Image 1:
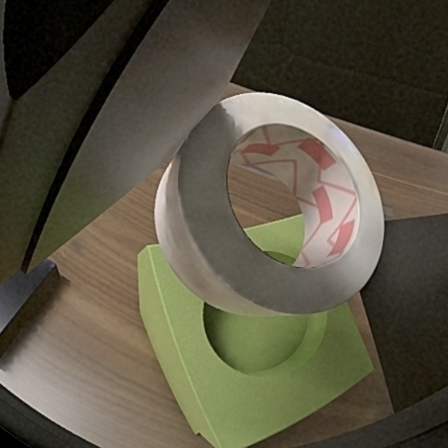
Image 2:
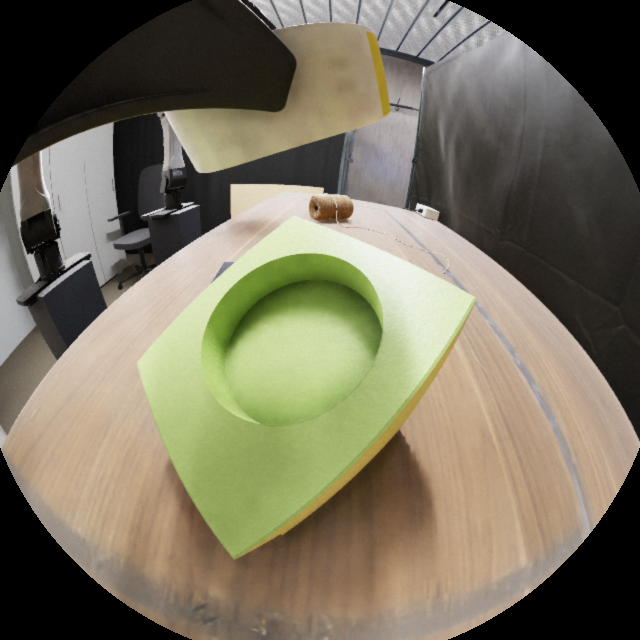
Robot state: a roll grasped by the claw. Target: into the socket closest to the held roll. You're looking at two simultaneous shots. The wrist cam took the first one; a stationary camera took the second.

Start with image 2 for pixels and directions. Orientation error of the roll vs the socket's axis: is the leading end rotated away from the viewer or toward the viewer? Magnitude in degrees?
Away, 0.7 degrees

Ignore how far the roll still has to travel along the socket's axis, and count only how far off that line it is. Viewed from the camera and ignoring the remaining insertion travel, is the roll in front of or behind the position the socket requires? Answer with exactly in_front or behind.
behind

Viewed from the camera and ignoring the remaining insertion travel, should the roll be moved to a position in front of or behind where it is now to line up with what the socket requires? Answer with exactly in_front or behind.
in_front
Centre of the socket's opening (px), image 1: [271, 313]
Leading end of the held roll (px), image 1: [253, 219]
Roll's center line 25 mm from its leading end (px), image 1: [294, 194]
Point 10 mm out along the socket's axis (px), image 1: [282, 313]
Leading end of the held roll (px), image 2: [288, 126]
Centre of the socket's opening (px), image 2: [280, 323]
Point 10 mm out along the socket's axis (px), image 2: [267, 306]
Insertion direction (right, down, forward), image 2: [0.25, 0.52, 0.81]
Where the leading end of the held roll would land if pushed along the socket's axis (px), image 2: [324, 232]
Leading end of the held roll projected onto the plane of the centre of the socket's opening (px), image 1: [206, 244]

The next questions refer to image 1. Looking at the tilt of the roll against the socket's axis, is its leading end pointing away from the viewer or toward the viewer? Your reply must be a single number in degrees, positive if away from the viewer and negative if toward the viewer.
-0.8
